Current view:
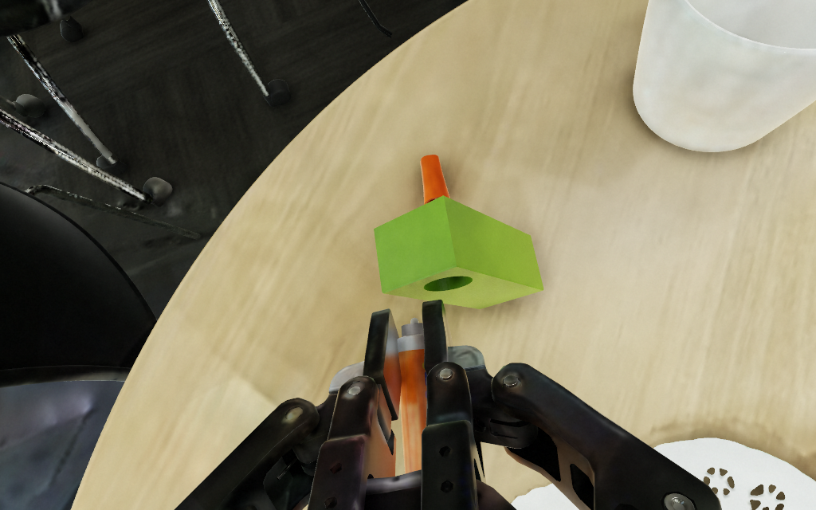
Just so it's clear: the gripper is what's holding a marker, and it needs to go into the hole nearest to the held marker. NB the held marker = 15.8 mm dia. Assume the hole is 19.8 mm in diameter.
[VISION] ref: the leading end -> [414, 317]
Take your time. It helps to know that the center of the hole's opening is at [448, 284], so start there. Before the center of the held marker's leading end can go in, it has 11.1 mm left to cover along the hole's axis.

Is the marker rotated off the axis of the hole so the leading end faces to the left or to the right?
Right

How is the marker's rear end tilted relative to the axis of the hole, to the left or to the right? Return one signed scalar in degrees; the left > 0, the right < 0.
3.8

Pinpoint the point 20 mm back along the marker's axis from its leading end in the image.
[418, 369]

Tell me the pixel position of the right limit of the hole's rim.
[472, 280]

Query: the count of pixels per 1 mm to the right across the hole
2.5

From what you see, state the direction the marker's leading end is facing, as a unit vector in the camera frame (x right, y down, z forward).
[-0.08, -0.94, 0.32]

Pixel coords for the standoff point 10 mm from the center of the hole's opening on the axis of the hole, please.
[452, 308]

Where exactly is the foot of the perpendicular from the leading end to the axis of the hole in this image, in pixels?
[452, 311]

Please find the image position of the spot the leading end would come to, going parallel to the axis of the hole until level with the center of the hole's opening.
[410, 290]
